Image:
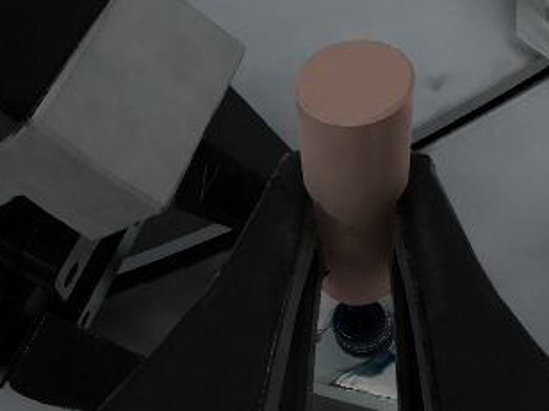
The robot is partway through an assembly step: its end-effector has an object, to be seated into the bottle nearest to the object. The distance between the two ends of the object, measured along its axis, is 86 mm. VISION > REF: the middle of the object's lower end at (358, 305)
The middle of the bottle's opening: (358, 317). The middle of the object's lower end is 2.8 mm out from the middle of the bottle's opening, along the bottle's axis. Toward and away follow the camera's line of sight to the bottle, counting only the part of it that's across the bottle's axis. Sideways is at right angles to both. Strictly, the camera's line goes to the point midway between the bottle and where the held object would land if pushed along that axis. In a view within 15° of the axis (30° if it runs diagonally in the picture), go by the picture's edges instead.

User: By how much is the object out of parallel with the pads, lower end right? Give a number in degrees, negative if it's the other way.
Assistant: 0

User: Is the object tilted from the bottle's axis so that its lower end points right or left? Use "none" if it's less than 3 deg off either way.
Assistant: left

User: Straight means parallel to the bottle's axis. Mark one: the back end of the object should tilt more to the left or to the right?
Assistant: left

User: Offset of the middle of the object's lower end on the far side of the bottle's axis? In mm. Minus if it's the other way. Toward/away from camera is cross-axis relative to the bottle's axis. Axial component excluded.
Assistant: 2

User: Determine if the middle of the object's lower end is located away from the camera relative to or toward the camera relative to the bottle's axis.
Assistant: away

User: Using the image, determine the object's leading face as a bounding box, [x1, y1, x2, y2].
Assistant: [347, 296, 368, 315]

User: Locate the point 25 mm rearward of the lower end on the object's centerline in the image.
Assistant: (357, 267)

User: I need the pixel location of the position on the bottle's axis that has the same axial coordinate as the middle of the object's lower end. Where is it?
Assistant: (357, 314)

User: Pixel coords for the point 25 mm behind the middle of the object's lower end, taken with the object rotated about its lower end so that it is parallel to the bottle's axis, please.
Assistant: (341, 267)

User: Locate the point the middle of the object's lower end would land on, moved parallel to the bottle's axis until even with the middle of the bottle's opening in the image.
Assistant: (359, 309)
